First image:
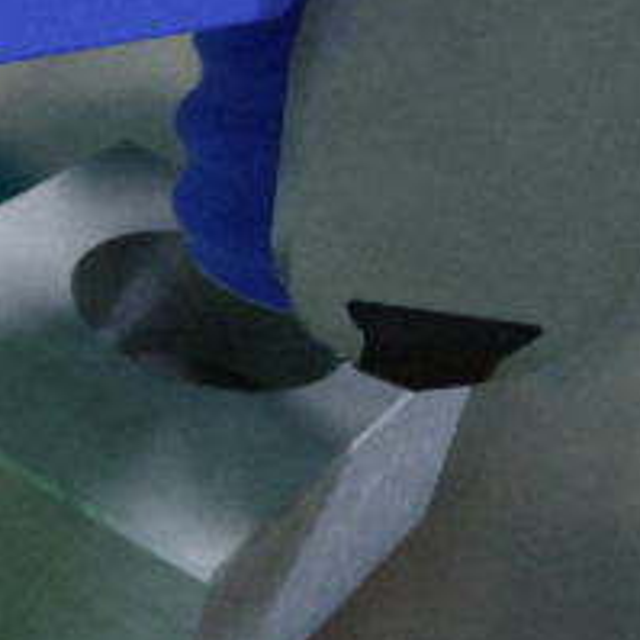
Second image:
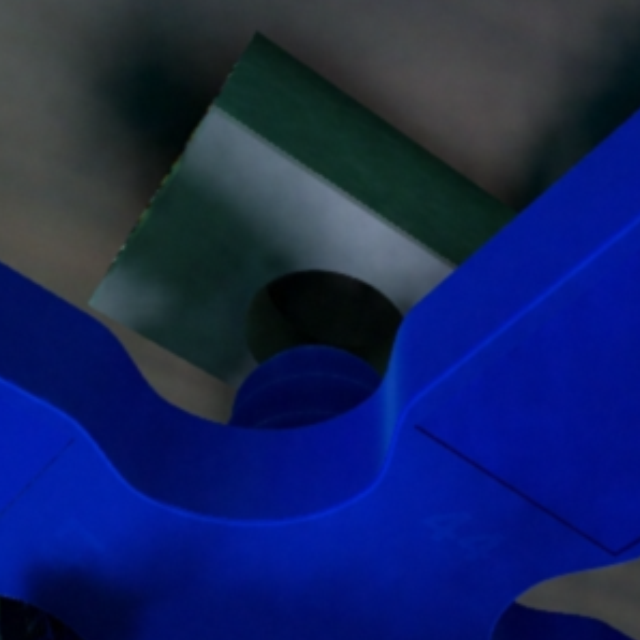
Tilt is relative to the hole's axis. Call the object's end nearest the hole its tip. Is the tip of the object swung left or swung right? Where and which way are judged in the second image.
It's swung left.

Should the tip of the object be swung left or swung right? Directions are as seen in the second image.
It should be swung right.

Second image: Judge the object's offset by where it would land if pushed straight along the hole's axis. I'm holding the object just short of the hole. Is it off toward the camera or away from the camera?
It's off away from the camera.

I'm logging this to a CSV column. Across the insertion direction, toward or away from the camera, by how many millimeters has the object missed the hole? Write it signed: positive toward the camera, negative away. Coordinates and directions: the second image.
-5
